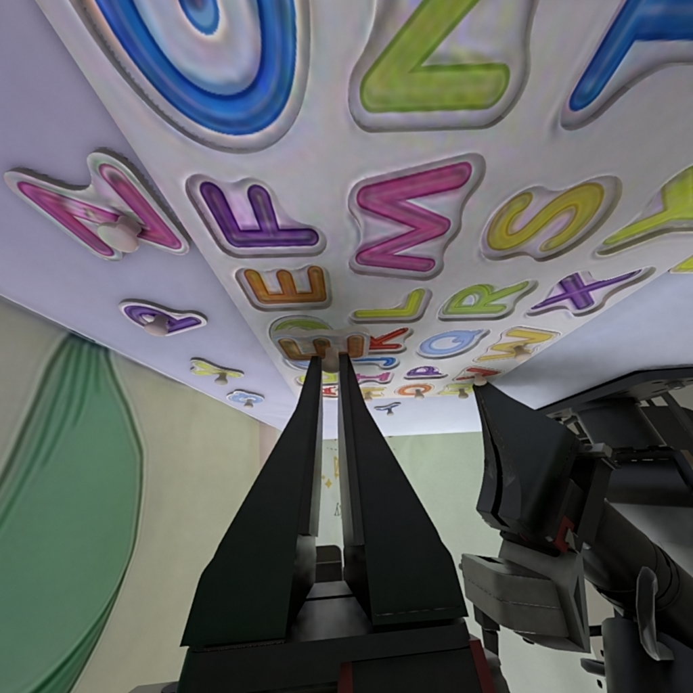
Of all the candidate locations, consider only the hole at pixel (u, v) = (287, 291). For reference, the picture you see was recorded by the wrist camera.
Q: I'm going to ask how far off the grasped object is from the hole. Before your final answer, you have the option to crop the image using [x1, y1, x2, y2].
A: [200, 190, 500, 490]
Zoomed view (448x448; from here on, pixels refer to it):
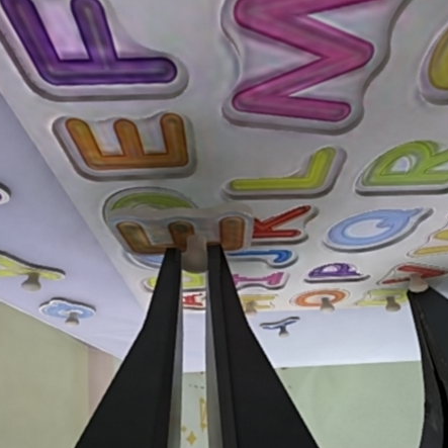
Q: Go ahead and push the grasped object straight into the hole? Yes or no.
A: No. Tilt the grasped object's back end 4.3° toward the viewer, pivoting on its leading end. Shift the grasped object 20.0 mm to the left and 4.5 mm toward the viewer. Then slide it straight in.
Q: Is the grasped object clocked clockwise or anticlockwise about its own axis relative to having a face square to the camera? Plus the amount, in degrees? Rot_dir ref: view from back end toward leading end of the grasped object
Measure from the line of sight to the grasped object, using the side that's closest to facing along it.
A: anticlockwise, 8.2°
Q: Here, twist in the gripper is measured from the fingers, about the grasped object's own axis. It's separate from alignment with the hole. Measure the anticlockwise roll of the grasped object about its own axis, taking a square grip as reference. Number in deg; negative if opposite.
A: +7.0
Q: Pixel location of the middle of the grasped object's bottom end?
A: [184, 228]
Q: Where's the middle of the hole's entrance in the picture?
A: [130, 151]
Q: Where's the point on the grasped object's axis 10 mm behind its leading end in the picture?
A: [183, 256]
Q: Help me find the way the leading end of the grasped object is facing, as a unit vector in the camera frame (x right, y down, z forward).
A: [-0.03, -0.90, 0.44]
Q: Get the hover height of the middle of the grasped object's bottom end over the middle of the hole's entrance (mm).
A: 27.2 mm
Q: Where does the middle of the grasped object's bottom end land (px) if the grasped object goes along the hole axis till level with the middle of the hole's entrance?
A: [185, 166]
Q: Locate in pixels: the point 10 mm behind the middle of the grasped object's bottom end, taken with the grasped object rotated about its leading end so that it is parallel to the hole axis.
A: [183, 255]
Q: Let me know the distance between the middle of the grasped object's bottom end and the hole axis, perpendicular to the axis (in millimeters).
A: 20.5 mm
